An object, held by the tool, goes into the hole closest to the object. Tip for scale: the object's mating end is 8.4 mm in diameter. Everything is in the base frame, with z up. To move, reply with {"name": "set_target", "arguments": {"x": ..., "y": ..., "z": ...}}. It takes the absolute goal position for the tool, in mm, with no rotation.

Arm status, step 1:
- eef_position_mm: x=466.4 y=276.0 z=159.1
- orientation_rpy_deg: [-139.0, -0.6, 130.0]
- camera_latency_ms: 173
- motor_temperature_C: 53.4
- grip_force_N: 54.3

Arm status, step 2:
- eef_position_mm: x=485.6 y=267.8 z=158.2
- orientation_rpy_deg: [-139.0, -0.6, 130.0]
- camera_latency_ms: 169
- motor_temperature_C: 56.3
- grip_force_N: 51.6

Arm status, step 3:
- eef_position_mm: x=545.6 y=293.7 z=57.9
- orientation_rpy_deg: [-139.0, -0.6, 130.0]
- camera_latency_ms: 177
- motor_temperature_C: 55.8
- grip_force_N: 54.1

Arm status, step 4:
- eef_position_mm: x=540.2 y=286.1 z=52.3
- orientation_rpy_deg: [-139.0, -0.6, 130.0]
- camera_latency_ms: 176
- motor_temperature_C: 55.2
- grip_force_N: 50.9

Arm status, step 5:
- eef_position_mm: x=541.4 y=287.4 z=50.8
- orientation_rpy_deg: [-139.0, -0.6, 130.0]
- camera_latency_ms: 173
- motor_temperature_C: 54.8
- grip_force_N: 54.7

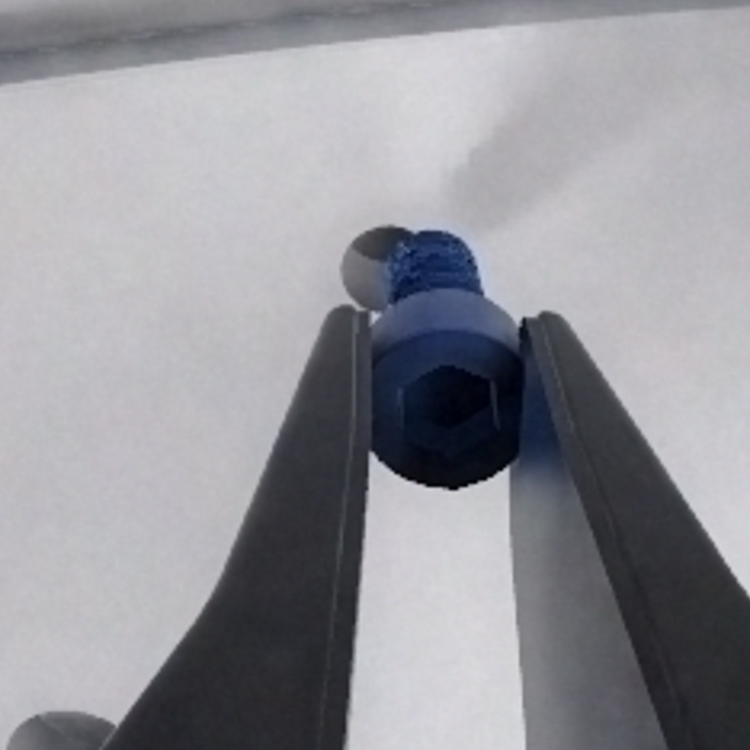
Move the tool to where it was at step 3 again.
{"name": "set_target", "arguments": {"x": 545.6, "y": 293.7, "z": 57.9}}
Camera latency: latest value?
173 ms
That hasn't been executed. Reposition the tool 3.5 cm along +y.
{"name": "set_target", "arguments": {"x": 541.4, "y": 322.4, "z": 50.8}}
